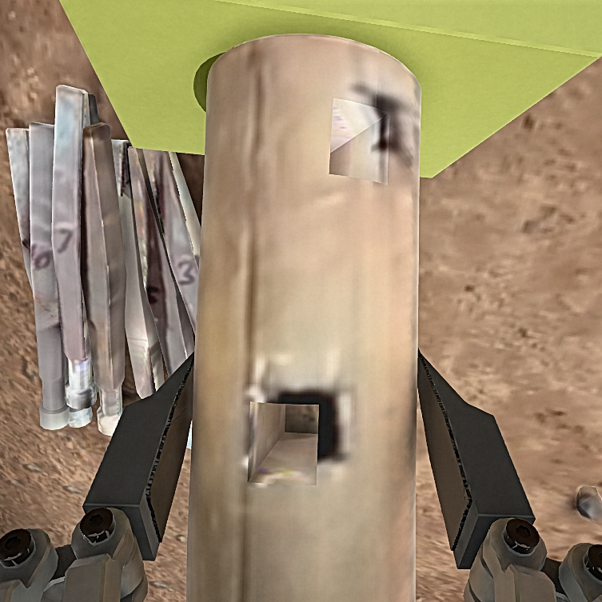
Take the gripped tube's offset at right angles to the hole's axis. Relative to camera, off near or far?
Near
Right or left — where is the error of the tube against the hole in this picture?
Right
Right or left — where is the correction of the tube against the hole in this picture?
Left
